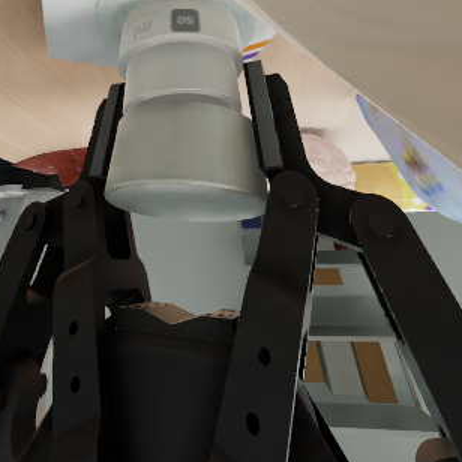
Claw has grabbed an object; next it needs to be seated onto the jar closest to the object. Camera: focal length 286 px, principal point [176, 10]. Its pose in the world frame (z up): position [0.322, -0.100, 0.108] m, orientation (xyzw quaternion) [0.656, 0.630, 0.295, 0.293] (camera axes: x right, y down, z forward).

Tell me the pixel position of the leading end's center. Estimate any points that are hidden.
[187, 134]
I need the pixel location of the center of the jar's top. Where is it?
[182, 116]
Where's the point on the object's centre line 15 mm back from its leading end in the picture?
[186, 178]
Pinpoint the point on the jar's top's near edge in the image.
[181, 89]
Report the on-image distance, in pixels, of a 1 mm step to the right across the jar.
2.7
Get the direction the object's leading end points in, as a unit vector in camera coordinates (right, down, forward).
[0.06, -0.71, 0.71]
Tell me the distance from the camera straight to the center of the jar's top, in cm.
11.3 cm
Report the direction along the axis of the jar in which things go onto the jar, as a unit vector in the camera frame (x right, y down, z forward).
[-0.02, -0.76, 0.66]
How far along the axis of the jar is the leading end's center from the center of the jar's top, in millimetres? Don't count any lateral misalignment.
4.1 mm
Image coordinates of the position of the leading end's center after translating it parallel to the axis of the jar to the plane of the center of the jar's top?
[187, 123]
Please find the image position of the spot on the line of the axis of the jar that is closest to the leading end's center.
[182, 127]
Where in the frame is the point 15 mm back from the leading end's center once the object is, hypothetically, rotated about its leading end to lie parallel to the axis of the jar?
[189, 179]
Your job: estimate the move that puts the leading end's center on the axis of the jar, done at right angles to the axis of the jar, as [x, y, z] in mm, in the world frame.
[-8.2, -1.8, 0.0]
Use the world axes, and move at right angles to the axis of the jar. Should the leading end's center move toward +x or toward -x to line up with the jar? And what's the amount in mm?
8.2 mm -x
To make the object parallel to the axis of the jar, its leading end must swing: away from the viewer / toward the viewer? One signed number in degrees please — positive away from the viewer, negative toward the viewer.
-4
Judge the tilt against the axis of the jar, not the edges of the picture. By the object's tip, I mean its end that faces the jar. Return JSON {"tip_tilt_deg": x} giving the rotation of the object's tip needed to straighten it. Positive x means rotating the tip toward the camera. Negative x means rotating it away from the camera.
{"tip_tilt_deg": 4}
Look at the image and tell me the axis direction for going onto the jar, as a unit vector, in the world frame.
[0.00, 0.00, -1.00]
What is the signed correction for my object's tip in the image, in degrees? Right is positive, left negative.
-5°
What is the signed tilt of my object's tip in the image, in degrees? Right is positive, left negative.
5°
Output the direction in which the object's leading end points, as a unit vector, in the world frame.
[0.07, 0.08, -0.99]
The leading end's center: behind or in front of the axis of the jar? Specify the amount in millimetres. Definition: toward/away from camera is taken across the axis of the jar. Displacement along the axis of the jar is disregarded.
8.2 mm behind
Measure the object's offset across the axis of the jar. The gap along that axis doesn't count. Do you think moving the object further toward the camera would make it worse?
No
